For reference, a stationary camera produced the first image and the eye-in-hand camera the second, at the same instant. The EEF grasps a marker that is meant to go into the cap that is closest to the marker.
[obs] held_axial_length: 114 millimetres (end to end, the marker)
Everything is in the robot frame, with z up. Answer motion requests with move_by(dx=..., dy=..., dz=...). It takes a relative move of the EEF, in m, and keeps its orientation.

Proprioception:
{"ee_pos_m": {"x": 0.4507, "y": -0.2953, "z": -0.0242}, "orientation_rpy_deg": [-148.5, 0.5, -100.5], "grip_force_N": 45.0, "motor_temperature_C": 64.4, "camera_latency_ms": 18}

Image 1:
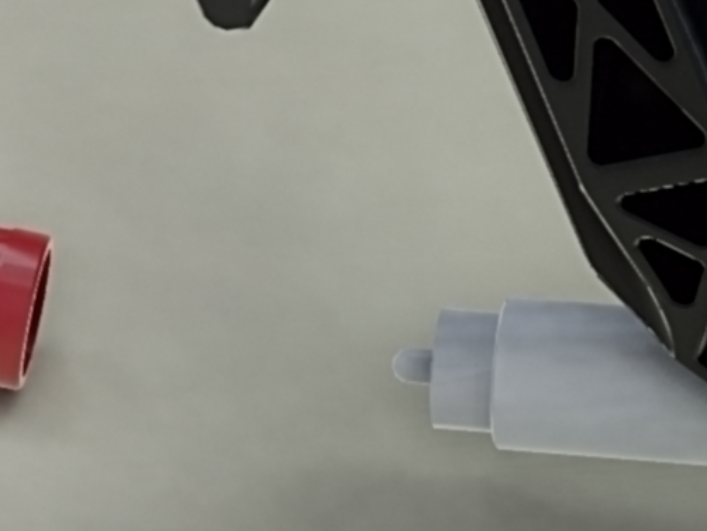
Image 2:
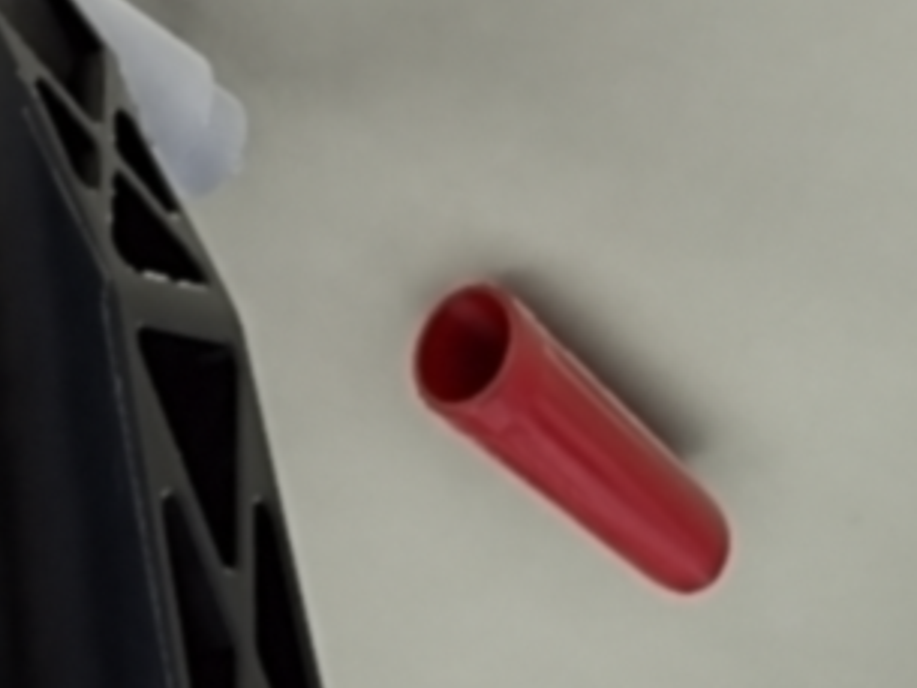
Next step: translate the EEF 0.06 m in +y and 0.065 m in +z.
move_by(dx=0.0000, dy=0.0600, dz=0.0650)
